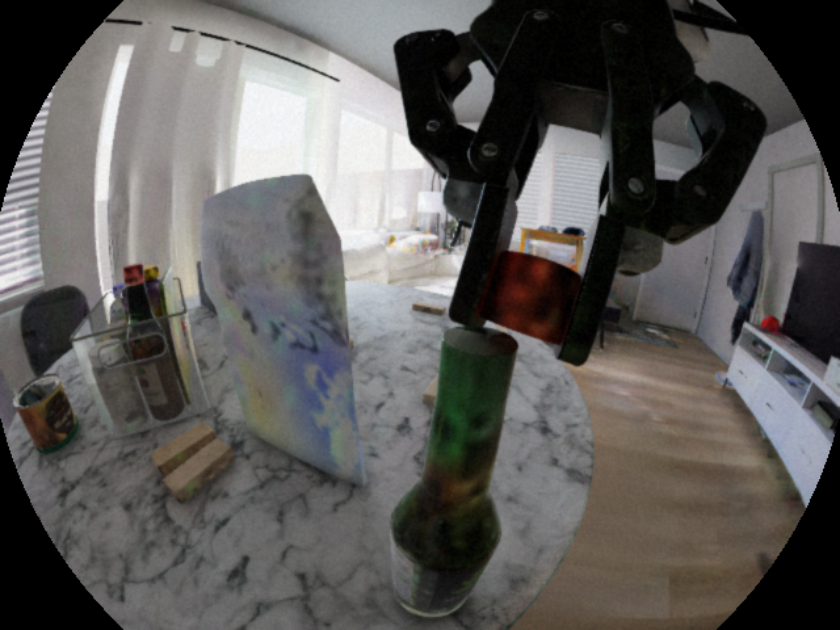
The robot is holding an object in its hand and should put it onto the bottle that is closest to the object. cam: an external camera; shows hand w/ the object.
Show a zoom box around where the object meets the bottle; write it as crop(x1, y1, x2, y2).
crop(400, 200, 650, 450)
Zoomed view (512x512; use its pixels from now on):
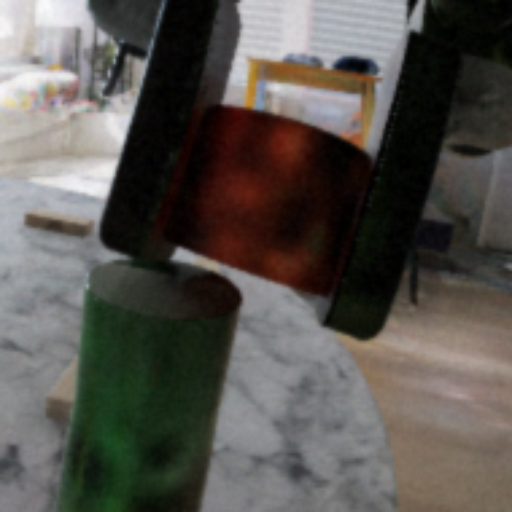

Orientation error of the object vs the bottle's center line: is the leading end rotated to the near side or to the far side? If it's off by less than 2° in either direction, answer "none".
near side

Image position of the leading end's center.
(249, 266)

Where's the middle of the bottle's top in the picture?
(164, 285)

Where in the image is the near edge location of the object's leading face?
(260, 278)

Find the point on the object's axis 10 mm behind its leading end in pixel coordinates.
(273, 194)

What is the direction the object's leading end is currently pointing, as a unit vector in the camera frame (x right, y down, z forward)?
[-0.29, 0.95, 0.13]

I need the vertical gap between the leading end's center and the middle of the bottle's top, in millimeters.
3.9

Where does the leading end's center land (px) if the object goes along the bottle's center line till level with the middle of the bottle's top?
(244, 293)

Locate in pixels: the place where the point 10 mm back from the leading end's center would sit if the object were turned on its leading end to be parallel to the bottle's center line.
(261, 193)

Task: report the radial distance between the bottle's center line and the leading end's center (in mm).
11.0
